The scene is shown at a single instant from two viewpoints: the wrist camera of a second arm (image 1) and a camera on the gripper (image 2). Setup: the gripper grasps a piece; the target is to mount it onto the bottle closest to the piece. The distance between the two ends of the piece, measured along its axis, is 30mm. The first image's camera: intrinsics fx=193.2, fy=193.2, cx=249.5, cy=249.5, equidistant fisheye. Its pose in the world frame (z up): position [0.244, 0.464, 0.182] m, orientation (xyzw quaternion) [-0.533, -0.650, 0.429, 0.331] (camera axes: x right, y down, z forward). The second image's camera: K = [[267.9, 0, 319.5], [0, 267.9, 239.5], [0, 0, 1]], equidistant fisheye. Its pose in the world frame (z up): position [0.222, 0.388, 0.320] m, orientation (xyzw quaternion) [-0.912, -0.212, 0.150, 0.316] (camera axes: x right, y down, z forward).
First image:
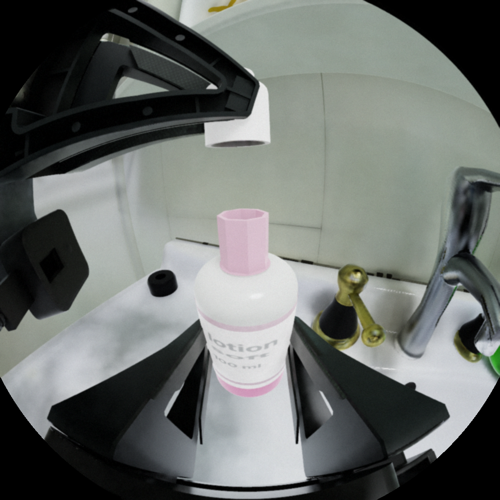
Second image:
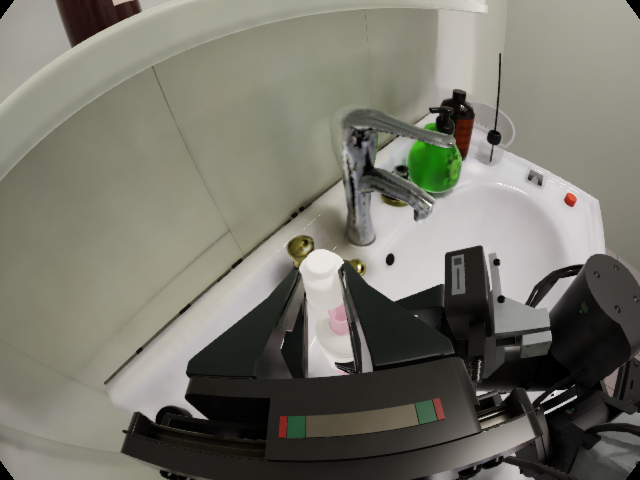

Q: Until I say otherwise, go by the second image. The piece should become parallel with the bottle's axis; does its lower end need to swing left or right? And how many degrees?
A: 1 degree right

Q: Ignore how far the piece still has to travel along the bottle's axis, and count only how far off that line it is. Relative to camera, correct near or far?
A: Near

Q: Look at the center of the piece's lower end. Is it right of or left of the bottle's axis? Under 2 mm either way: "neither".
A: Left

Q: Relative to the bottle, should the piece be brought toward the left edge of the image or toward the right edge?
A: It should be brought toward the right edge.
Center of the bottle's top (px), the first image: [242, 213]
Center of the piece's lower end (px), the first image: [237, 144]
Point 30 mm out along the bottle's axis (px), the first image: [239, 128]
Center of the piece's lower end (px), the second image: [326, 290]
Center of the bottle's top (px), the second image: [341, 310]
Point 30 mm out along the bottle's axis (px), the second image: [337, 287]
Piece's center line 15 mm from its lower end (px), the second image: [323, 276]
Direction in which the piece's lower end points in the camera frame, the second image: [0.13, 0.63, 0.77]
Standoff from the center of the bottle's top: 25.3 mm
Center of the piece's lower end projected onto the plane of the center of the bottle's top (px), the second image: [331, 310]
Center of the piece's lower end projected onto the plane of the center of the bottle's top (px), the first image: [240, 209]
